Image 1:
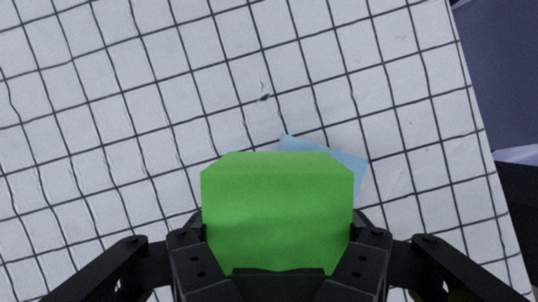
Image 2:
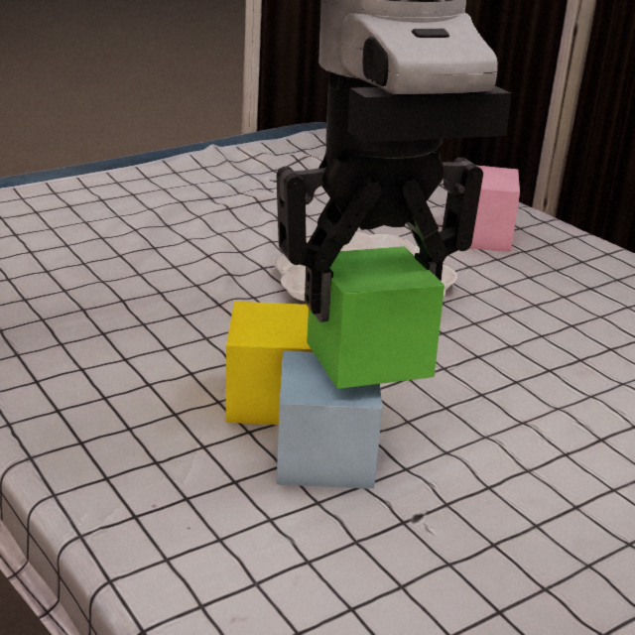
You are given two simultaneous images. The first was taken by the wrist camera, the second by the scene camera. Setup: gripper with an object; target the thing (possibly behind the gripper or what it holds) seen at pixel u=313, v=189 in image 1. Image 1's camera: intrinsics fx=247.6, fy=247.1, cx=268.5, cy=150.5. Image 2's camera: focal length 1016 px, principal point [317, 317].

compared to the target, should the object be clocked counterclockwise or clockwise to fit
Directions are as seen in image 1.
clockwise
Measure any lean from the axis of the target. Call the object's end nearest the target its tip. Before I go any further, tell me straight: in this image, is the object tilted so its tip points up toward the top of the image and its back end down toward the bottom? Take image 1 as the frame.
Yes
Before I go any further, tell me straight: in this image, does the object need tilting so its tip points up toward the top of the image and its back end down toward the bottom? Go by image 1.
No
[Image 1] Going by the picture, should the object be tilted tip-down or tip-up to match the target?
tip-down
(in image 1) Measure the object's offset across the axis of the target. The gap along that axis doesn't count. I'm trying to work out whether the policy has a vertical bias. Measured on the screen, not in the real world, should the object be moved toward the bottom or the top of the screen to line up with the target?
Top
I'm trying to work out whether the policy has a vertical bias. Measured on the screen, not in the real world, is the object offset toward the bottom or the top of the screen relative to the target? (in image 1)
Bottom
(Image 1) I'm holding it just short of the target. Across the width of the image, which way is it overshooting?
To the left.
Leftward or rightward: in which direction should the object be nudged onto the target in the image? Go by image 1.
Rightward
